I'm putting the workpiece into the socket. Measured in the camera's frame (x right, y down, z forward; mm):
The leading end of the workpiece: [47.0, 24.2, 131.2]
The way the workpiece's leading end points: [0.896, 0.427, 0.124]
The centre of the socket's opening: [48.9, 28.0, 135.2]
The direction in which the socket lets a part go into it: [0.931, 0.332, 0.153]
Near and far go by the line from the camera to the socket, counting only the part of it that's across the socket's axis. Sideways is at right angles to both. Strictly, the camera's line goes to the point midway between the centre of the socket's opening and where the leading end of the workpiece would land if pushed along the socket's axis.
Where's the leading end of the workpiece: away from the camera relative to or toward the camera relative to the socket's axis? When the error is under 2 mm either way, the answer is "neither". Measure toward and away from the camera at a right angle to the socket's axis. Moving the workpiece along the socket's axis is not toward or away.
Toward

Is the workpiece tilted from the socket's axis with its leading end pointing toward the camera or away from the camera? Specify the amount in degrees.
Toward, 1°

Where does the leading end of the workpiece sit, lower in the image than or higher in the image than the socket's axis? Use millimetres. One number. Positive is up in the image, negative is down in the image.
2.7

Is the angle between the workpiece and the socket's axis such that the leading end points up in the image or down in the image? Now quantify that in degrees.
Down, 6°
